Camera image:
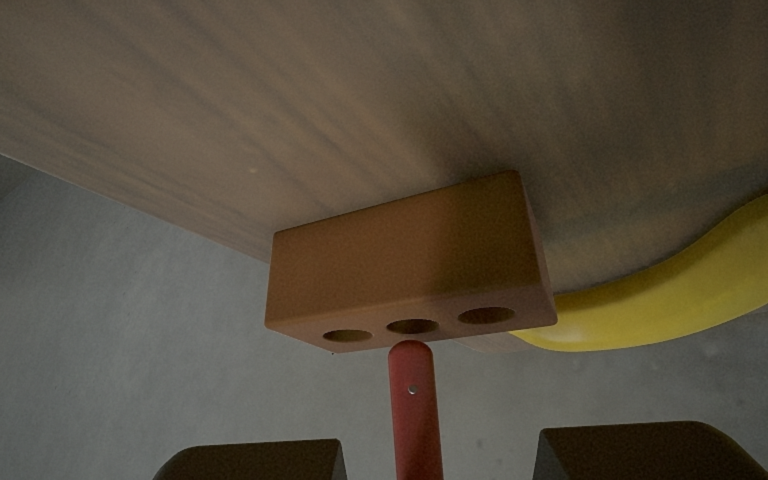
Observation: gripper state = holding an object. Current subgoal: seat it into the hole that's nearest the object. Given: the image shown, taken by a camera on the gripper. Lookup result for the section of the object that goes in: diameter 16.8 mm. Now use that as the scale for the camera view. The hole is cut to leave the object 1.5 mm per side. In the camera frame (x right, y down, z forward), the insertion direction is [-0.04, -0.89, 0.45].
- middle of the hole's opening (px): (412, 326)
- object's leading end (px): (409, 341)
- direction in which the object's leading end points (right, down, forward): [-0.05, -0.88, 0.47]
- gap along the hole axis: 5 mm
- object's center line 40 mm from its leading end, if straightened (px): (416, 460)
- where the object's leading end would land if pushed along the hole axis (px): (408, 328)
